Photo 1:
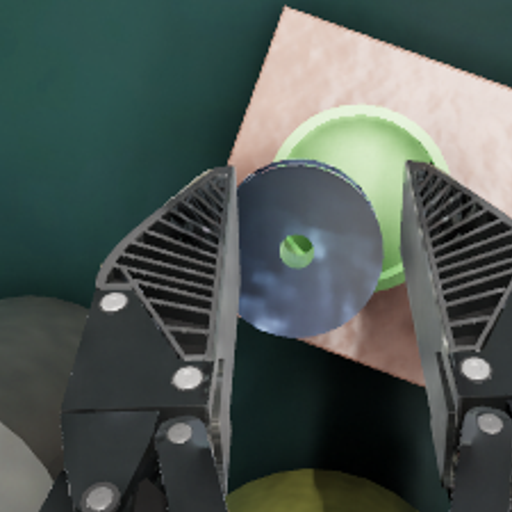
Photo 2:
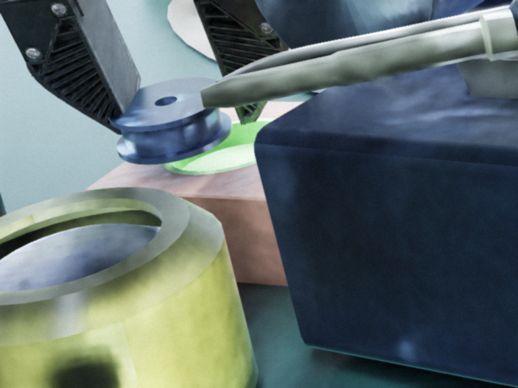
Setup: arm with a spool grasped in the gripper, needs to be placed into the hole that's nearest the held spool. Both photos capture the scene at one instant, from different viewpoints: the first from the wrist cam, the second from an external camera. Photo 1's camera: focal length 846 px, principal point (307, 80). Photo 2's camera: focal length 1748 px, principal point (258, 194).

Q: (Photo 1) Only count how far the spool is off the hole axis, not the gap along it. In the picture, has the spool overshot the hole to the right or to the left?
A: It has overshot to the left.

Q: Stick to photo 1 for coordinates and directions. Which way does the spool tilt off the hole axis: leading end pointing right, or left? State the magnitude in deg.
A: left, 1.0°

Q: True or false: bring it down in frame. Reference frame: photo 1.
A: False

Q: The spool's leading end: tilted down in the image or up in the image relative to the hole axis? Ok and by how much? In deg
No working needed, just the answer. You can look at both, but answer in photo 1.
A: up, 2.1°

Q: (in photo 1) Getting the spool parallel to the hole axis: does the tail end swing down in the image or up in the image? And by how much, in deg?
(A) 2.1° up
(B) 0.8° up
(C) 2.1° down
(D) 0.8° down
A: A
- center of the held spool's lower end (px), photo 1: (298, 238)
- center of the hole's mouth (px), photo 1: (359, 198)
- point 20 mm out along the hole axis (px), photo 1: (361, 208)
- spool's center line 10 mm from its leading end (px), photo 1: (297, 247)
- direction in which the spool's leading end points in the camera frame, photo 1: [0.02, -0.02, 1.00]
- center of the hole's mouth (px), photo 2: (229, 145)
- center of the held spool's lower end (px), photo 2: (175, 138)
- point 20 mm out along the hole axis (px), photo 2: (216, 92)
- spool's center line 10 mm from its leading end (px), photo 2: (168, 112)
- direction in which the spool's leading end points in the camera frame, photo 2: [0.21, 0.89, 0.41]
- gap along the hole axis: 8.4 mm
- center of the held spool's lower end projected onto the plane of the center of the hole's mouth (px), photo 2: (180, 161)
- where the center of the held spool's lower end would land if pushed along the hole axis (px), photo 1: (300, 233)

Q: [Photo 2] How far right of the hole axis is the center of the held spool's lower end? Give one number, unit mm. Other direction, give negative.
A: -17.5

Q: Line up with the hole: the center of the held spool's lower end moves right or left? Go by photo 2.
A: right
